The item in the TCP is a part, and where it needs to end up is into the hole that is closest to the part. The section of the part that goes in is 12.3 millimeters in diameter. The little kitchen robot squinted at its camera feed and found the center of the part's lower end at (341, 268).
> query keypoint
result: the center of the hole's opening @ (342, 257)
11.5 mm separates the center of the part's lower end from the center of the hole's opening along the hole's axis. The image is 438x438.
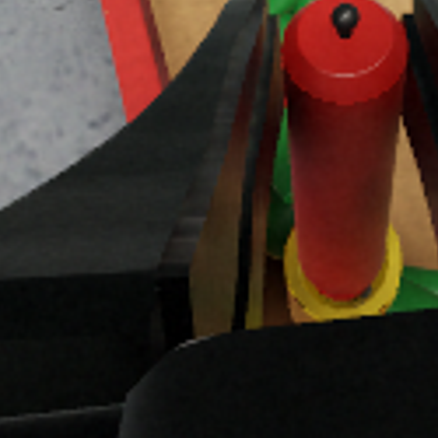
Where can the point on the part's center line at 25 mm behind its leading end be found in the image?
(342, 213)

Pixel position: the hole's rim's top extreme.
(342, 209)

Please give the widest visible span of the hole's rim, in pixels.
99

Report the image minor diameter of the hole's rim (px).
91

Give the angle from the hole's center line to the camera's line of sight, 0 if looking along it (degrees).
15

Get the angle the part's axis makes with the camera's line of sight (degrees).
19

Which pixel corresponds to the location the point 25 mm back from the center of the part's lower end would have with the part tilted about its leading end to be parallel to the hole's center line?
(342, 225)

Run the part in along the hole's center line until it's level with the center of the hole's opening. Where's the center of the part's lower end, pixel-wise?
(340, 284)

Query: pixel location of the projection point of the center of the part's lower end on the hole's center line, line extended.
(343, 240)

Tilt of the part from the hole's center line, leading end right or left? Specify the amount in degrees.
0 degrees

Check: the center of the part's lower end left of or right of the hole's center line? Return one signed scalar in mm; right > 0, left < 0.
-0.4

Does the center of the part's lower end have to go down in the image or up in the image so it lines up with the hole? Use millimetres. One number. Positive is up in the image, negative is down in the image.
4.9

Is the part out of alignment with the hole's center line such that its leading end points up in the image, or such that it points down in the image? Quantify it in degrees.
4 degrees down

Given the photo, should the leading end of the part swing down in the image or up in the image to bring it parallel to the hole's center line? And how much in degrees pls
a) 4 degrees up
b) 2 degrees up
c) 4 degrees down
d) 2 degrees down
a
